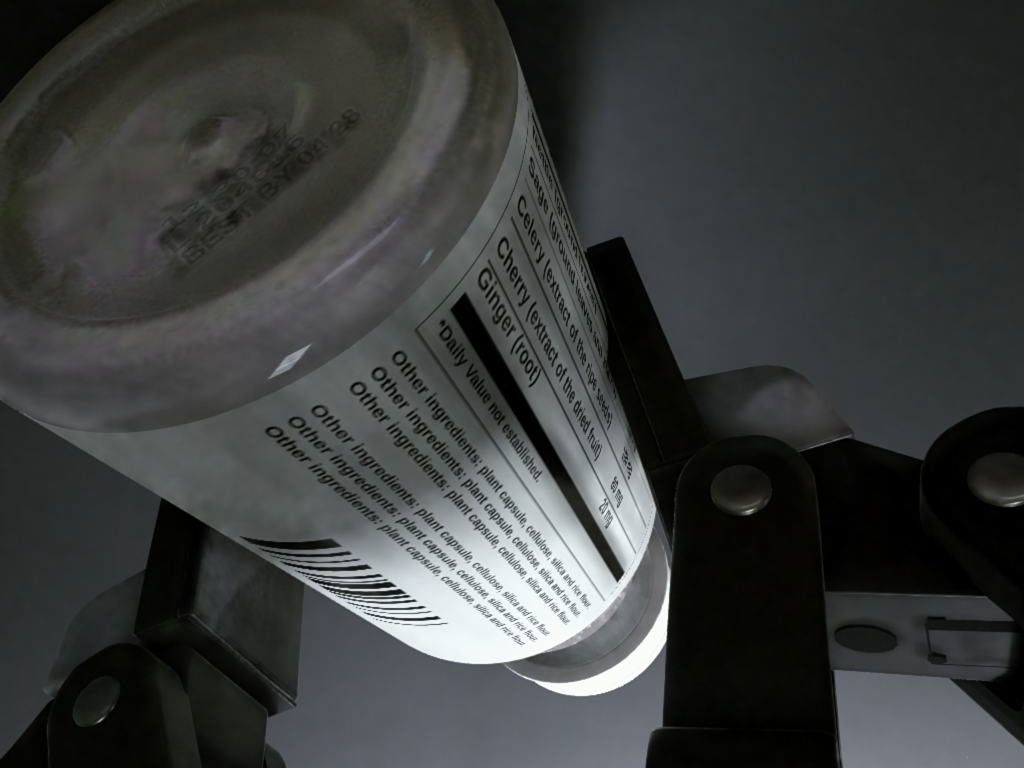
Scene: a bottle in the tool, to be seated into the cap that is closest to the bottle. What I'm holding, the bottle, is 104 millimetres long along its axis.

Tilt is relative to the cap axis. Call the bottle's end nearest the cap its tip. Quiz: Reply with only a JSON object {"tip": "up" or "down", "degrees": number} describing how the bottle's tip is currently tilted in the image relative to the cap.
{"tip": "up", "degrees": 7}
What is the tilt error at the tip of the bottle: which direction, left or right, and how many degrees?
Left, 6°
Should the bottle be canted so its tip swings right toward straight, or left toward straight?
Right
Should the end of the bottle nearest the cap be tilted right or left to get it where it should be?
right
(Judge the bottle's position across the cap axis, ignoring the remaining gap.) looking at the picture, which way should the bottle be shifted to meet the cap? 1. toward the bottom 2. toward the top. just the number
2
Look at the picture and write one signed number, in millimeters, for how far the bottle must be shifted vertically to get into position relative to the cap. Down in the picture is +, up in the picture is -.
-5 mm
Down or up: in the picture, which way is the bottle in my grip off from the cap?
down
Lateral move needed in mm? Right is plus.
-2 mm
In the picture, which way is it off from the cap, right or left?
right
